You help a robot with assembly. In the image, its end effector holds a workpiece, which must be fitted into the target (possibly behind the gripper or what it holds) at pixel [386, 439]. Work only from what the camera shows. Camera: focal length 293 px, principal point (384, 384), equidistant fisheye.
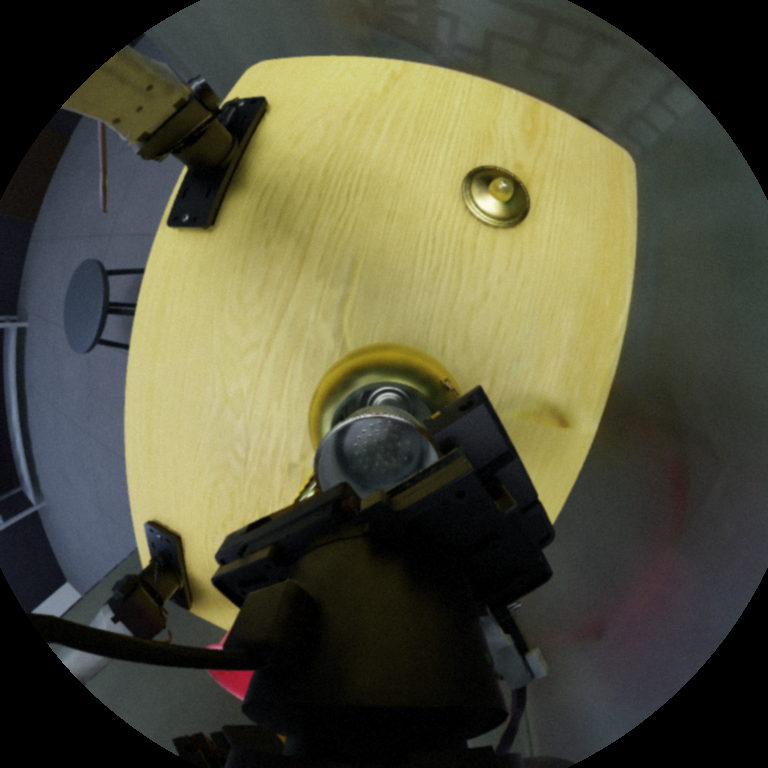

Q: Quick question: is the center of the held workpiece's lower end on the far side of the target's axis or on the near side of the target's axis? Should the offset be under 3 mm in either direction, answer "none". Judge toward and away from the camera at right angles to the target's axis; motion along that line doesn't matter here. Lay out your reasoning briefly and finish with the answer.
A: Leading end at (381, 449), target at (386, 439)
Gap along the axis ≈ 1.7 mm
Pushed straight in, it lands at (381, 448)
Its miss has a component of 9.7 px to the far side
Scale that way ≈ 1.34 px/mm
Offset = 9.7 / 1.34 = 7.2 mm
Answer: Far side
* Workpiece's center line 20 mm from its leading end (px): (380, 460)
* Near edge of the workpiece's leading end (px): (385, 407)
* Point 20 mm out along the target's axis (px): (385, 449)
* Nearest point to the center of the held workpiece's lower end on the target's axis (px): (386, 439)
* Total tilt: 0 deg
